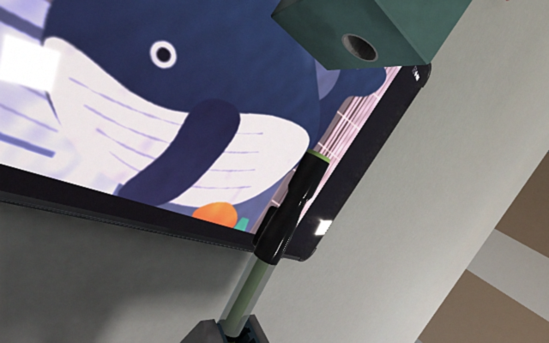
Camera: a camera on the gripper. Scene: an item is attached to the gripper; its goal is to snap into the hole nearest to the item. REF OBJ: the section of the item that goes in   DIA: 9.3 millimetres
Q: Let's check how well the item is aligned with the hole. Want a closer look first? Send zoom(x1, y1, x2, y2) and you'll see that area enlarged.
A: zoom(180, 0, 450, 270)
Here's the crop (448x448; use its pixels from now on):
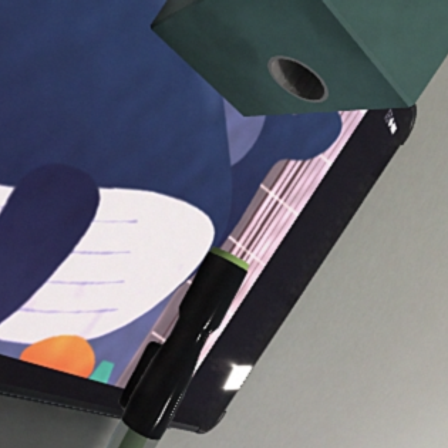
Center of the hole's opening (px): (297, 80)

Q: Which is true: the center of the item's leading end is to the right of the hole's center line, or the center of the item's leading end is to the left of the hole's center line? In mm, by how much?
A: 8.4 mm right
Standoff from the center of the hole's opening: 34.6 mm
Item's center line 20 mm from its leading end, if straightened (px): (177, 336)

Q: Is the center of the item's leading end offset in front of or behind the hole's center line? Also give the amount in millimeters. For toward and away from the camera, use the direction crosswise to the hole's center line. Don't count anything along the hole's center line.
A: 6.3 mm behind
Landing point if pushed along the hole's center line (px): (325, 114)
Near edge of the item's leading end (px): (233, 254)
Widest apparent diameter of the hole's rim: 61 px
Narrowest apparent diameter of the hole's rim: 28 px
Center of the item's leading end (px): (231, 255)
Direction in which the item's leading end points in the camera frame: [0.46, -0.89, -0.03]

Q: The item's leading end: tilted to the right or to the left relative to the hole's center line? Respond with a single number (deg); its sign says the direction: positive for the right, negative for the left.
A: -6
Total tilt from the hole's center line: 6 deg
